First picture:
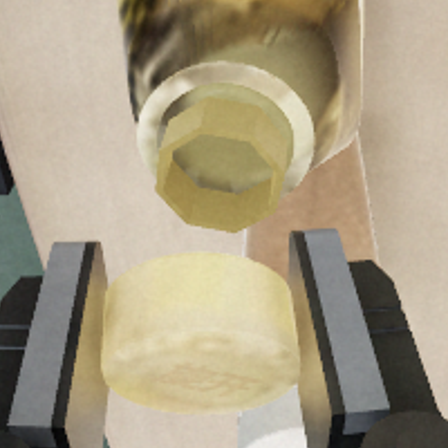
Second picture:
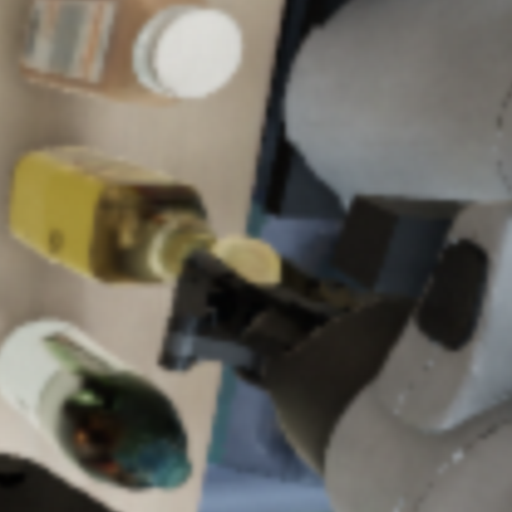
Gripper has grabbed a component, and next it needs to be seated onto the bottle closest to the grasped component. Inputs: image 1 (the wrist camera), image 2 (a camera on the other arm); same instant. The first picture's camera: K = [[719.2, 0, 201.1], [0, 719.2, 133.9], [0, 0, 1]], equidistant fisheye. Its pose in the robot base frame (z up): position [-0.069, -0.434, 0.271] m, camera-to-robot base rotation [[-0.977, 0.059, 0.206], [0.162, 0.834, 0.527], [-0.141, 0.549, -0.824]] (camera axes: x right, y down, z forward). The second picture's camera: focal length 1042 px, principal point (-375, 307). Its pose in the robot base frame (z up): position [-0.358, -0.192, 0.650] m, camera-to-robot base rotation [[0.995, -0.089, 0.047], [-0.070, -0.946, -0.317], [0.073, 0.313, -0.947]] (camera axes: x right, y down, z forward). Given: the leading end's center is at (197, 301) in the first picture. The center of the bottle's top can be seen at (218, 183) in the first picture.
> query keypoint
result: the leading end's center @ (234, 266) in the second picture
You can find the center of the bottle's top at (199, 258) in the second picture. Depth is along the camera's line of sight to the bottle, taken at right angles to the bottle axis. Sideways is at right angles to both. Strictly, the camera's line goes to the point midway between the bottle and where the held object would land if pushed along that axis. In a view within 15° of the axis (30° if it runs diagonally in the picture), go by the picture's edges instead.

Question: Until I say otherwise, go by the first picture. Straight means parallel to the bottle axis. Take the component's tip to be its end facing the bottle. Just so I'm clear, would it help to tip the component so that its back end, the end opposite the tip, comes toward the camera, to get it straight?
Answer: Yes
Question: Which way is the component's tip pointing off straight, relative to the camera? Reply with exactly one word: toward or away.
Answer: toward
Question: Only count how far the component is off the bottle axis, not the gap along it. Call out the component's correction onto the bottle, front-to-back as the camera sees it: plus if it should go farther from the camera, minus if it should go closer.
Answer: -3 mm
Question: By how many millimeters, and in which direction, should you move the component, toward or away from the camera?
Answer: 3 mm toward the camera
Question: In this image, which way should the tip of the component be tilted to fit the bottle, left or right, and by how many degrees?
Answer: Right, 10 degrees
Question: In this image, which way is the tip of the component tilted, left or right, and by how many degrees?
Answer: Left, 10 degrees
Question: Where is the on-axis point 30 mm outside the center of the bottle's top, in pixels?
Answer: (194, 301)
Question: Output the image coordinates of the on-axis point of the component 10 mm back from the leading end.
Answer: (198, 357)
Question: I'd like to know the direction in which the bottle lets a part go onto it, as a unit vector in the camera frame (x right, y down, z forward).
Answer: [0.14, -0.55, 0.82]
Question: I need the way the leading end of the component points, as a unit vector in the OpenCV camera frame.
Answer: [-0.01, -0.71, 0.70]
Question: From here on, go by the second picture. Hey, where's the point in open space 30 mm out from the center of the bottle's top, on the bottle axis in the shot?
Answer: (236, 275)
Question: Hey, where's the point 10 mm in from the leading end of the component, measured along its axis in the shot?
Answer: (245, 268)
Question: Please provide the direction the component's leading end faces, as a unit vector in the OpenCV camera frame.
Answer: [0.06, -0.10, 0.99]
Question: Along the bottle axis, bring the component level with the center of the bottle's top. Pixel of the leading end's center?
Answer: (201, 252)
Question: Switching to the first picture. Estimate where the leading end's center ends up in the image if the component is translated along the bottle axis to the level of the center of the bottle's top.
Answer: (218, 196)
